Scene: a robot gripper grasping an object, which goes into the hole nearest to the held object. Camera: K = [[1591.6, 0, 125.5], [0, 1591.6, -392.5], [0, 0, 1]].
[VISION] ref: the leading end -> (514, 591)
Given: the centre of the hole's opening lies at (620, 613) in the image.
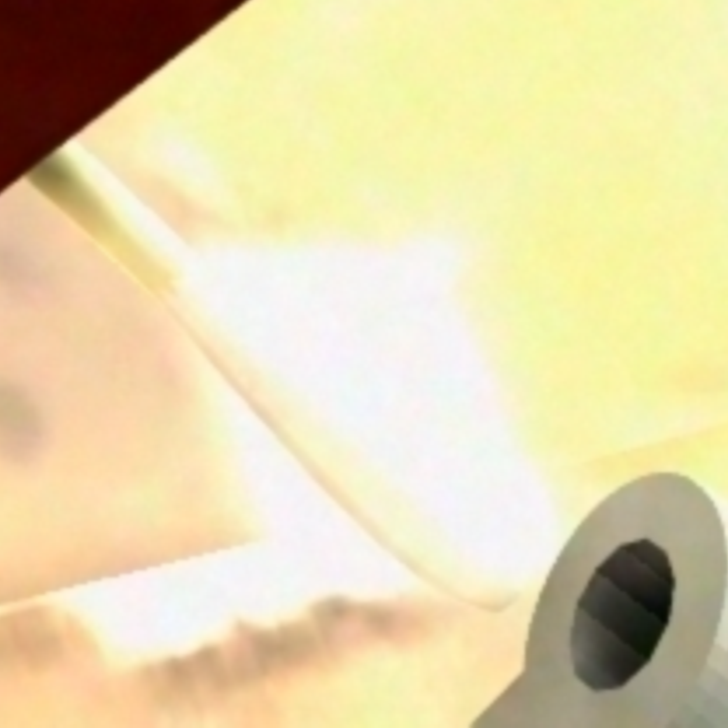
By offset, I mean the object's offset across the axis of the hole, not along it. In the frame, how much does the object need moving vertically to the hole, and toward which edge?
1.9 mm, toward the top edge

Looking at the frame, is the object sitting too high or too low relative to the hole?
Too low

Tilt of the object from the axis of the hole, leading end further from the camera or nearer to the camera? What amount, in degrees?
15 degrees further

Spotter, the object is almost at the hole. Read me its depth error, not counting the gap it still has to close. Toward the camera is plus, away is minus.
-2.1 mm

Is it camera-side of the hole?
No.
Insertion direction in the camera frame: [0.79, 0.62, 0.02]
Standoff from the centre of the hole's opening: 3.3 mm
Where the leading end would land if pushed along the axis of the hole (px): (574, 638)
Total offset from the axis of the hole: 2.8 mm
